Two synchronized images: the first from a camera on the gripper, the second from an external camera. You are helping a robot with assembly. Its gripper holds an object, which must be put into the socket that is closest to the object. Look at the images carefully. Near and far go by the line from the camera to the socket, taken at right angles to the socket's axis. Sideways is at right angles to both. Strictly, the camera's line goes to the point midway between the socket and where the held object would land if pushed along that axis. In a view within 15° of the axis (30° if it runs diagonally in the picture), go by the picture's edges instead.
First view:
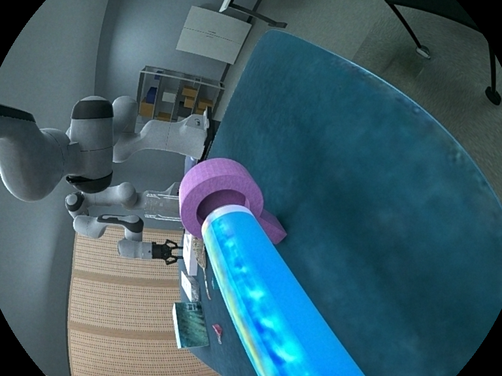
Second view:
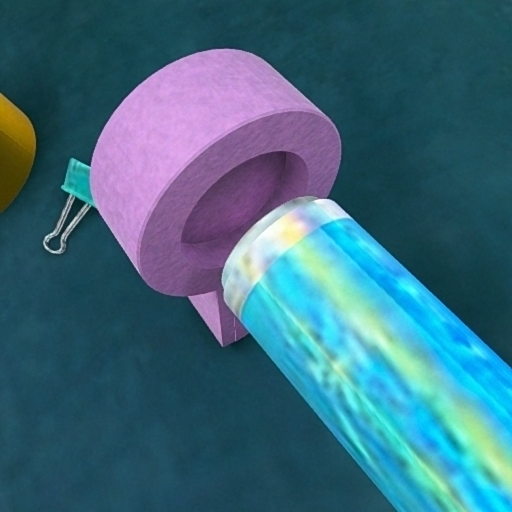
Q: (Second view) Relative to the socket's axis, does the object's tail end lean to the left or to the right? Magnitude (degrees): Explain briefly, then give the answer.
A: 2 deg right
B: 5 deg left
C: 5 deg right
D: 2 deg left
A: Leading end at [272, 245]
50 mm back along its center line: [386, 366]
If it were straight, that would be at [379, 370]
The difference has a component of 7.8 px to the right
At about 3.65 px/mm, that's 7.8 / 3.65 = 2.1 mm
Its tail end leans asin(2.1 / 50) = 2° that way, so its leading end points to the left
Answer: A

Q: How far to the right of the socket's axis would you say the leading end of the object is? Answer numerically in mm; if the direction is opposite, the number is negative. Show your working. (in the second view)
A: Leading end at [272, 245], socket at [247, 214]
Gap along the axis ≈ 14.9 mm
Pushed straight in, it lands at [246, 214]
Its miss has a component of 1.1 px to the left
Scale that way ≈ 3.04 px/mm
Offset = 1.1 / 3.04 = 0.4 mm
Answer: -0.4

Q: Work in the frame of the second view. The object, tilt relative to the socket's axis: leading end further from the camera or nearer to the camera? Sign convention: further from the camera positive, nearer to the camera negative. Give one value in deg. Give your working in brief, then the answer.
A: If it were straight, the object would be seen about 63° from end-on
It's seen about 66° from end-on
Its tail end leans 66 - 63 = 3° further from the camera, so its leading end points nearer to the camera
Answer: -3
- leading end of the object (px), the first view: [226, 223]
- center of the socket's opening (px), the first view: [223, 212]
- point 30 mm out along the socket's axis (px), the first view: [231, 235]
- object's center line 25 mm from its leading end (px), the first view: [236, 243]
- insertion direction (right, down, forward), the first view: [-0.33, -0.52, 0.79]
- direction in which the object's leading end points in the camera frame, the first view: [-0.38, -0.49, 0.78]
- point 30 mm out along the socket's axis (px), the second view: [303, 278]
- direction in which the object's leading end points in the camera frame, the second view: [-0.61, -0.68, 0.41]
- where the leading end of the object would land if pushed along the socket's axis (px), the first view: [223, 212]
